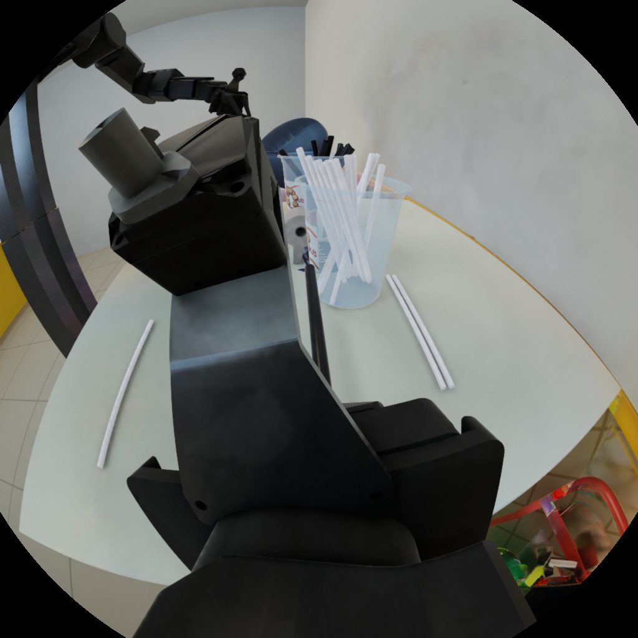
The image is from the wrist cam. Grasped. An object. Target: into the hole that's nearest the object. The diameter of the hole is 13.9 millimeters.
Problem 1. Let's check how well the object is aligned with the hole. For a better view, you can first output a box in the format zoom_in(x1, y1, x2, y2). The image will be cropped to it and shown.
zoom_in(240, 210, 340, 310)
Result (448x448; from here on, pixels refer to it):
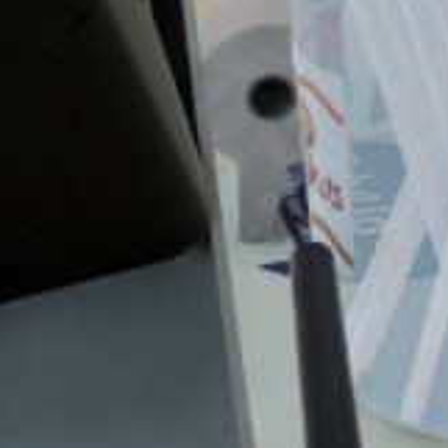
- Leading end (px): (312, 261)
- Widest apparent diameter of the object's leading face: 46 px
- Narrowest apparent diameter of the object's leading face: 39 px
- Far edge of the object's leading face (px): (314, 280)
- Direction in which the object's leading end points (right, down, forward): [-0.08, -0.65, 0.75]
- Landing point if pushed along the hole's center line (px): (289, 96)

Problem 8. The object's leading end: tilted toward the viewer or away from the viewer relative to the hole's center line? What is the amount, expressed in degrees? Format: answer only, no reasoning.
0°

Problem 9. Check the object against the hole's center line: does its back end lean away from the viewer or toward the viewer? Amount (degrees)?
0°
